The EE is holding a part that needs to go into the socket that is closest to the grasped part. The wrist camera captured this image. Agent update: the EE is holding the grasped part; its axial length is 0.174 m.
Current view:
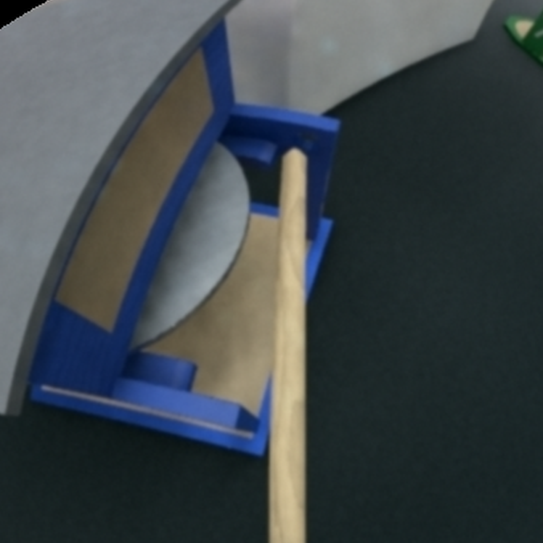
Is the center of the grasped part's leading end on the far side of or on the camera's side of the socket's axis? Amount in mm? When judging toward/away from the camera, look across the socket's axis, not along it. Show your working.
Leading end at (294, 151), socket at (305, 143)
Gap along the axis ≈ 14.8 mm
Pushed straight in, it lands at (306, 127)
Its miss has a component of 15.0 px towards the camera
Scale that way ≈ 1.57 px/mm
Offset = 15.0 / 1.57 = 9.6 mm
Final answer: camera's side, 9.6 mm
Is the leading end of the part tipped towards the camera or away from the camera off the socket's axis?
away
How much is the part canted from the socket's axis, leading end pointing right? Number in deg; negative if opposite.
-11
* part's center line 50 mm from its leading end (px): (291, 241)
